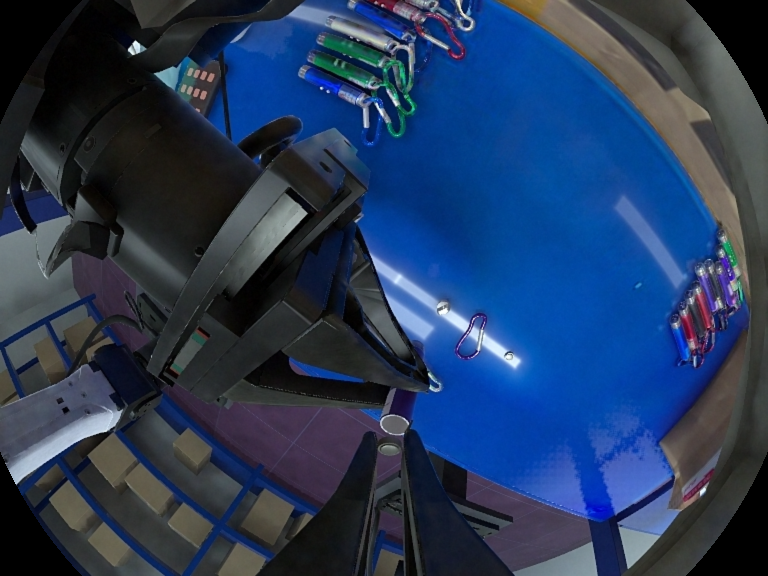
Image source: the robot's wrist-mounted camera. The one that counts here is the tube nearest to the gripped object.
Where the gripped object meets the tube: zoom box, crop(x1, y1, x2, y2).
crop(340, 370, 440, 470)
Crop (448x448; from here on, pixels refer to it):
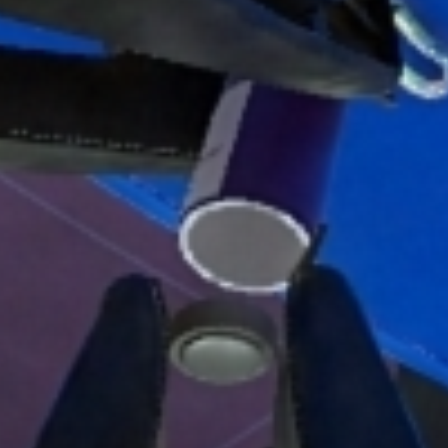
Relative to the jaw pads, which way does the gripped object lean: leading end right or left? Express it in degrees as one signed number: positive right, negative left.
0
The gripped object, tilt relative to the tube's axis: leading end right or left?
Left
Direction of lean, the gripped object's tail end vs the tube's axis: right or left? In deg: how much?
Right, 11°
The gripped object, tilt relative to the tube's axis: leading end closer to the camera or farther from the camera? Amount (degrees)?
Closer, 1°
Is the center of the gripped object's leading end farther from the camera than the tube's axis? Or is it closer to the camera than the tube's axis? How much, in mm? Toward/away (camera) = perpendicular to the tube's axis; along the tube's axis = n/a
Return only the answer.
Closer, 2 mm
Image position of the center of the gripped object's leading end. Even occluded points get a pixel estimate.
(222, 326)
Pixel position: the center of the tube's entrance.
(246, 247)
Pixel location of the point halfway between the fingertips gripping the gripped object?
(225, 316)
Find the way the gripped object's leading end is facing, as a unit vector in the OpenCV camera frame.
[0.04, -0.38, 0.92]
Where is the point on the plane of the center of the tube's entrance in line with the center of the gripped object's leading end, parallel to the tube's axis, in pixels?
(251, 231)
